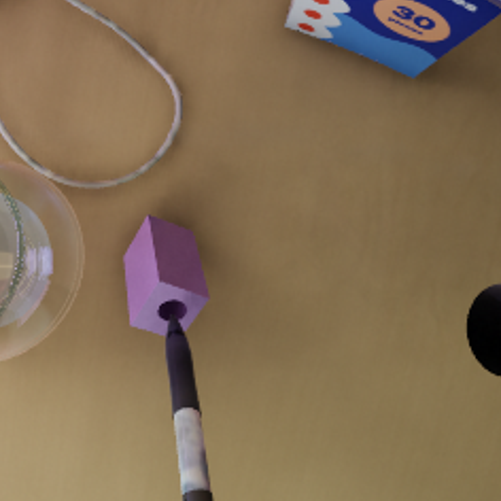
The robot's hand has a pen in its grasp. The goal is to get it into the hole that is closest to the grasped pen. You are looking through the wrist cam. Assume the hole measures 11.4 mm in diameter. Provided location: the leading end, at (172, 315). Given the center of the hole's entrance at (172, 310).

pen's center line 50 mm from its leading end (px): (187, 414)
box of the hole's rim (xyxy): [157, 299, 187, 321]
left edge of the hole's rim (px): (157, 313)
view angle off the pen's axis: 43 degrees
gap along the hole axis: 2.2 mm
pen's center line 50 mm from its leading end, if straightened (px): (187, 411)
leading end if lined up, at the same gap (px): (173, 314)
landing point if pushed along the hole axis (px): (171, 311)
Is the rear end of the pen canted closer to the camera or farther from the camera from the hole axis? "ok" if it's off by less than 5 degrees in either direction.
ok
